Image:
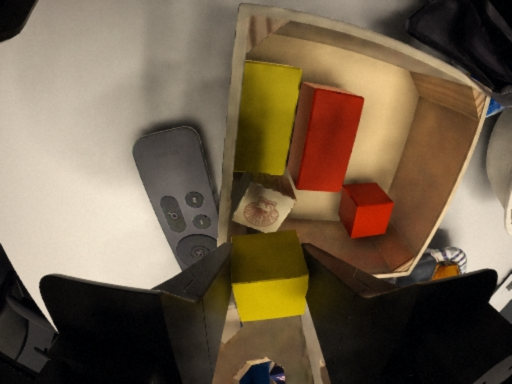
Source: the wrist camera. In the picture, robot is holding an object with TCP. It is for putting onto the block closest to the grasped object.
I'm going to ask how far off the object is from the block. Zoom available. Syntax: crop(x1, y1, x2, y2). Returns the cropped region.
crop(160, 170, 350, 360)
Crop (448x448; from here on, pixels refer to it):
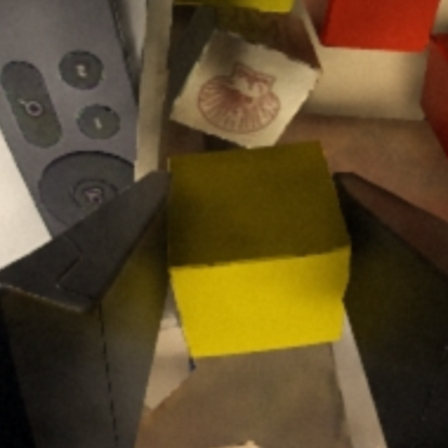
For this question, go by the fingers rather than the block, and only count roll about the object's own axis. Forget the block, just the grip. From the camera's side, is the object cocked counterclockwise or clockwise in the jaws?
counterclockwise
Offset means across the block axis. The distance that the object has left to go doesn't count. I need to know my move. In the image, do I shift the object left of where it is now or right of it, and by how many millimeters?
Right of it, 2.3 mm
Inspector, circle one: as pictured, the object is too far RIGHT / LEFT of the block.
Left
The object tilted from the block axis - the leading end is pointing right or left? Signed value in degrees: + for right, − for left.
-1
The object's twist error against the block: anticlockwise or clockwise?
The twist error is anticlockwise.
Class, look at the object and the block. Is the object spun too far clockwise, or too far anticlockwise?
anticlockwise
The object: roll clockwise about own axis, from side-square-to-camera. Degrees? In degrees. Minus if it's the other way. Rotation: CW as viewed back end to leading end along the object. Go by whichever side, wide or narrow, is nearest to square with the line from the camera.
+3
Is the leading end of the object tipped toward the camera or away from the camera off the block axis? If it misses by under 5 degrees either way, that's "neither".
neither
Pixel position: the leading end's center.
(248, 200)
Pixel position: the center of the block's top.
(244, 96)
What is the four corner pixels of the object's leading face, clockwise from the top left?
(167, 154), (320, 138), (316, 237), (186, 252)
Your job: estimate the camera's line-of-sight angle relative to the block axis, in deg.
36 degrees
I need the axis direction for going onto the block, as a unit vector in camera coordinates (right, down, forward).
[-0.06, -0.51, 0.86]
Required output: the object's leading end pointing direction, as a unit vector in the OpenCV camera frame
[-0.07, -0.52, 0.85]
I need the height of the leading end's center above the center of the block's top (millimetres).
33.7 mm
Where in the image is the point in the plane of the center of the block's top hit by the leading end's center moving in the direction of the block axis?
(235, 103)
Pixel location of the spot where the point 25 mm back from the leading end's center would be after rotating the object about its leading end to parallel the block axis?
(261, 300)
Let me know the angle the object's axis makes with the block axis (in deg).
1 degree
